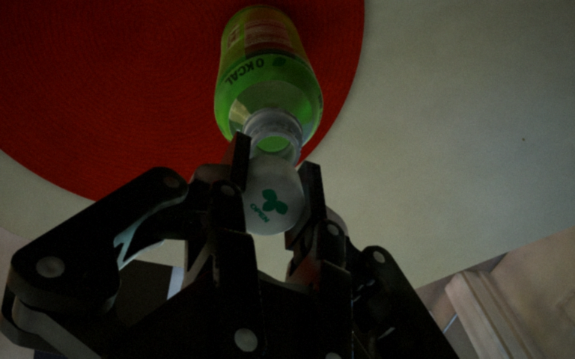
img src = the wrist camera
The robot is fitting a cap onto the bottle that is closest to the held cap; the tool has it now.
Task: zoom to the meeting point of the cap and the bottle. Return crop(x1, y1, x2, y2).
crop(200, 90, 340, 230)
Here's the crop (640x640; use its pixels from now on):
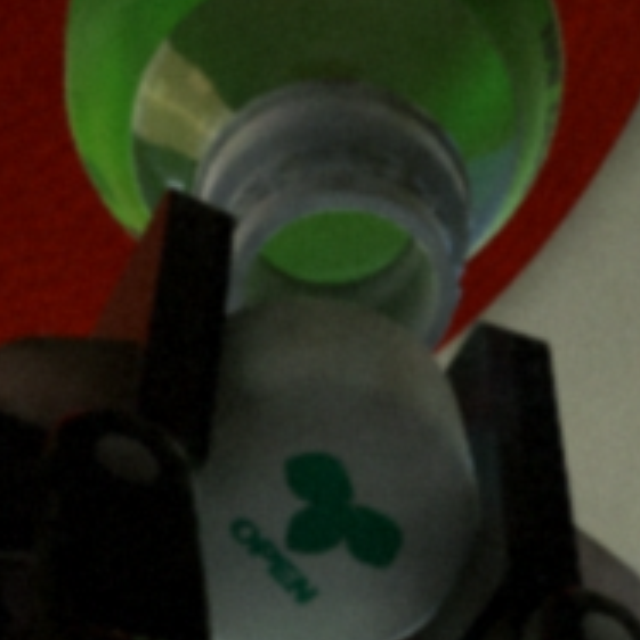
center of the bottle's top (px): (341, 295)
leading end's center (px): (299, 435)
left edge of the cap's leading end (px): (140, 454)
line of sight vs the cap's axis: 30°
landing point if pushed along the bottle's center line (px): (286, 268)
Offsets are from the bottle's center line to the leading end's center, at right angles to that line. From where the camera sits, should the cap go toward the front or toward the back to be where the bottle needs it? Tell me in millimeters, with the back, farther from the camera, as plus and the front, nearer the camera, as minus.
+4 mm
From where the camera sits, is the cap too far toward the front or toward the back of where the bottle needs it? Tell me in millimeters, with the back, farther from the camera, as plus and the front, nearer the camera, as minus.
-4 mm
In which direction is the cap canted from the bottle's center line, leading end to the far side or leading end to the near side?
far side
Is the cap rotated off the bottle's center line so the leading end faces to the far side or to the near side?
far side
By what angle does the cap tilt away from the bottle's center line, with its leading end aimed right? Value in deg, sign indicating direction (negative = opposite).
-1
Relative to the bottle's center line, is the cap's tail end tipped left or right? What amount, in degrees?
1° right
